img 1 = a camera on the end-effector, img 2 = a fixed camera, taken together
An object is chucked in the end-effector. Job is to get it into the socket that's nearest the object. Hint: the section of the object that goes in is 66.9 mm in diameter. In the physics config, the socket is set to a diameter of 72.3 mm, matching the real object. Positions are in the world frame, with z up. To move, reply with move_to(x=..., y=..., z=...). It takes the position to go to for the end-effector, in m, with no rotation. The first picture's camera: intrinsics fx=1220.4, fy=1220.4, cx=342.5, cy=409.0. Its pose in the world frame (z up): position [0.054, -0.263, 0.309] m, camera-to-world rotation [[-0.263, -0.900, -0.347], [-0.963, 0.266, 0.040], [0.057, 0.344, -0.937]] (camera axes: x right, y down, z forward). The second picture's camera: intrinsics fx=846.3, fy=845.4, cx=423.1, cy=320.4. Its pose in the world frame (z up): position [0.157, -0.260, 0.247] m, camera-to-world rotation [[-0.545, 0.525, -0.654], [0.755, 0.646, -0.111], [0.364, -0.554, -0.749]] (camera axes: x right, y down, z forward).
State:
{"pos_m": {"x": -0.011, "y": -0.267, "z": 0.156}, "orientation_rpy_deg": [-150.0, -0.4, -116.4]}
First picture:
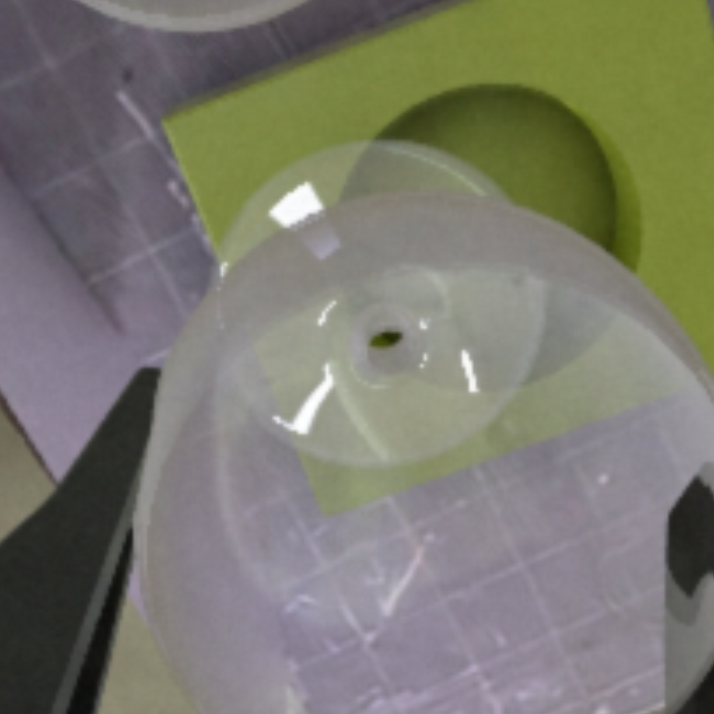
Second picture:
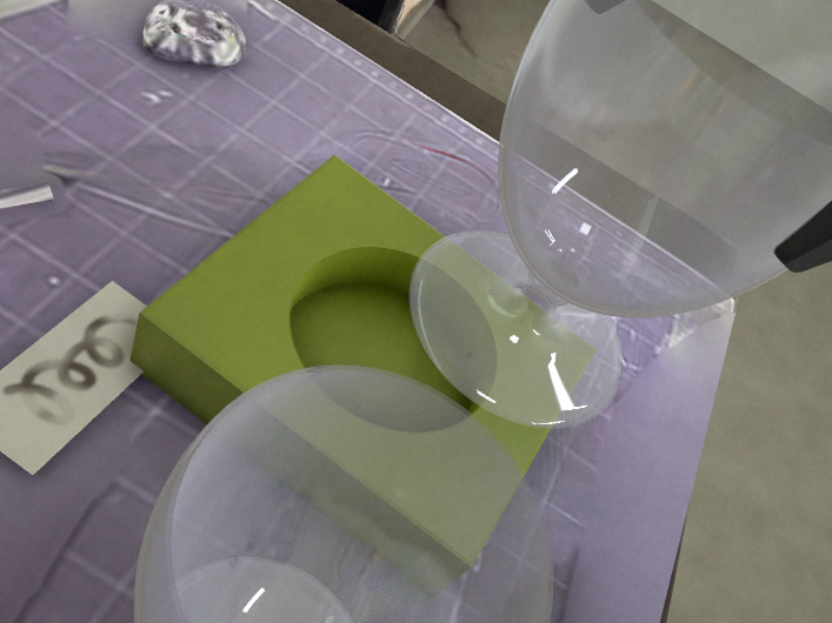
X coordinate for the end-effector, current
-0.011
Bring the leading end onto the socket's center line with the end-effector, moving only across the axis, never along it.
move_to(x=-0.016, y=-0.296, z=0.156)
